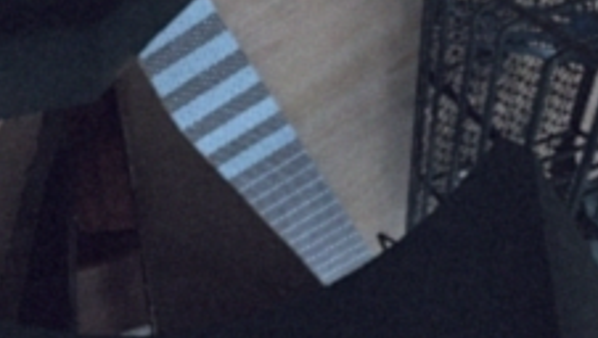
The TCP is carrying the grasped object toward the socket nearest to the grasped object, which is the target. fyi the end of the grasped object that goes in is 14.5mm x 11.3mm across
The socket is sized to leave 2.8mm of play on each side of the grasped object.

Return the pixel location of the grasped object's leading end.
[112, 217]

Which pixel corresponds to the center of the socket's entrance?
[103, 224]

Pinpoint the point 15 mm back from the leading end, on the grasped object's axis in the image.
[102, 160]

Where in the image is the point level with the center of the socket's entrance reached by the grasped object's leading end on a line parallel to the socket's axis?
[115, 230]

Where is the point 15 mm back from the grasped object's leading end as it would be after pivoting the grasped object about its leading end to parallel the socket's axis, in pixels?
[102, 172]

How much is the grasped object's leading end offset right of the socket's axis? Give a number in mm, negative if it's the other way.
2.2

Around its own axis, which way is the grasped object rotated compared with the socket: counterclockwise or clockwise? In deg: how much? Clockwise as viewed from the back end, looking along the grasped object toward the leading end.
Clockwise, 12°

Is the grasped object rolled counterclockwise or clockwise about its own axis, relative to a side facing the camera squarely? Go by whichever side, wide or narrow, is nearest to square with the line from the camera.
Clockwise

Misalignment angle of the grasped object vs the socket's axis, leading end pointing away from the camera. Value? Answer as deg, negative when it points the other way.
-15

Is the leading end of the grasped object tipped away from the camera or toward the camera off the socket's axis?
Toward

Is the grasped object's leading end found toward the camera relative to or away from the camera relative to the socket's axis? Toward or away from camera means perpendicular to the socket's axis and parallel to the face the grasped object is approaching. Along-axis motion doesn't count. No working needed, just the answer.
Toward

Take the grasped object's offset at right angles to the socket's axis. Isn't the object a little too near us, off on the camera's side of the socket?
Yes
